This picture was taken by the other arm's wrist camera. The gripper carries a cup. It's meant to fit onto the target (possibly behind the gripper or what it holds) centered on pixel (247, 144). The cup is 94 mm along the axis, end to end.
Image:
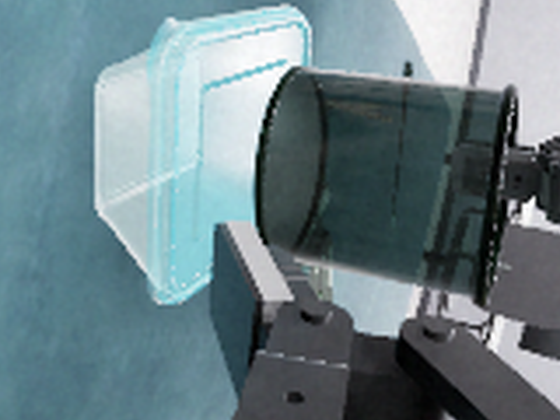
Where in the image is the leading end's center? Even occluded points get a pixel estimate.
(290, 163)
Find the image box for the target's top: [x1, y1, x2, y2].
[195, 59, 291, 245]
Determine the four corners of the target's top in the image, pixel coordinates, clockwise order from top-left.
(201, 87), (291, 59), (281, 187), (195, 245)
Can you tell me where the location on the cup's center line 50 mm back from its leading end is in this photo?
(402, 179)
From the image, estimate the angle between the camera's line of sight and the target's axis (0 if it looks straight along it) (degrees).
67°
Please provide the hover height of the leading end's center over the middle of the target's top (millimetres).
22 mm
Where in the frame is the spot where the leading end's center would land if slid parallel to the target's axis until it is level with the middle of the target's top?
(245, 154)
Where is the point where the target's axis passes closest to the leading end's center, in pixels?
(292, 153)
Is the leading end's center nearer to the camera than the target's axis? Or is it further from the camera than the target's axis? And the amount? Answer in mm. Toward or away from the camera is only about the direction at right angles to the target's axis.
Unclear from this view: probably between 4 mm nearer and 12 mm further. A closer look or another angle would help.
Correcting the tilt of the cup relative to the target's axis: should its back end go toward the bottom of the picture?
Yes
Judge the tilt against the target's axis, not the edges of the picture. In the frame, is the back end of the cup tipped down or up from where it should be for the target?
up
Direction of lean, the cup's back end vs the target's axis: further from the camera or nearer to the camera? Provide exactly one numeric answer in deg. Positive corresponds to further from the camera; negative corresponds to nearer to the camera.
1
